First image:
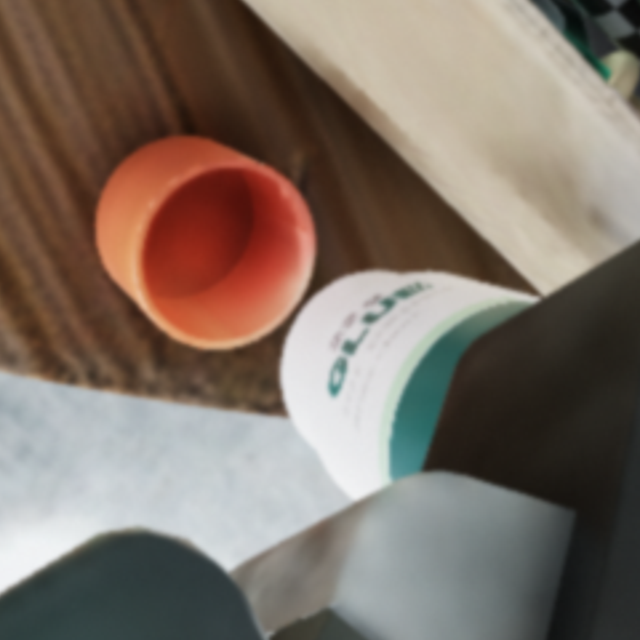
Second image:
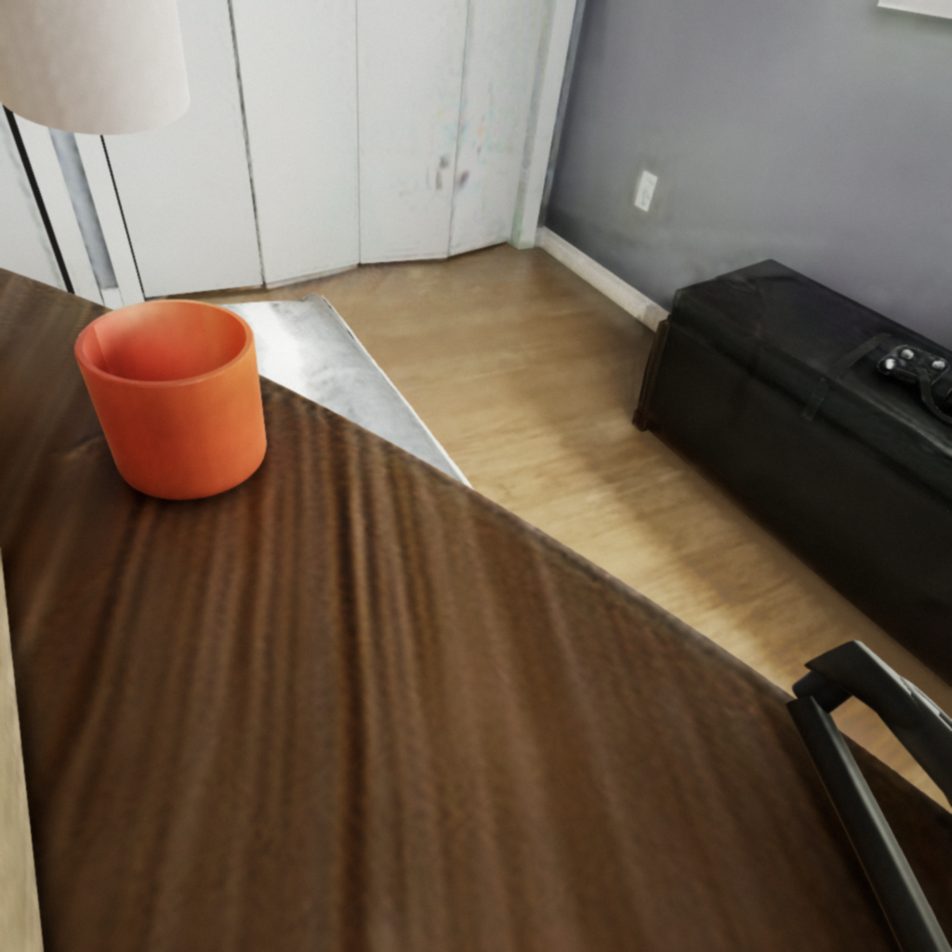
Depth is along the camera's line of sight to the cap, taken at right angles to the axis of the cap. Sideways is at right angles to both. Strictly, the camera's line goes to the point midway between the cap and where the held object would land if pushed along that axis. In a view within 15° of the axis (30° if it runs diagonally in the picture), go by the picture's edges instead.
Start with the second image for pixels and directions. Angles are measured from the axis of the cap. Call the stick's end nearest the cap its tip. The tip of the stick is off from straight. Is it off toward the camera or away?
away
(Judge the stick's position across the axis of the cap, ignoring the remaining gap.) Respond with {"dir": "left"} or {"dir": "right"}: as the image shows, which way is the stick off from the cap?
{"dir": "left"}
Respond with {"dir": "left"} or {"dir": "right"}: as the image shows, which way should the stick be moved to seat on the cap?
{"dir": "right"}
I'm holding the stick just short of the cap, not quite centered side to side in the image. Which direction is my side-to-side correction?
Rightward.
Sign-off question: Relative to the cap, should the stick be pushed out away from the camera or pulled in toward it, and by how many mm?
In toward the camera, 12 mm
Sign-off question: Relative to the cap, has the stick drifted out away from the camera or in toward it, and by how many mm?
Out away from the camera, 12 mm
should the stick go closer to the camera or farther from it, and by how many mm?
closer to the camera, 12 mm
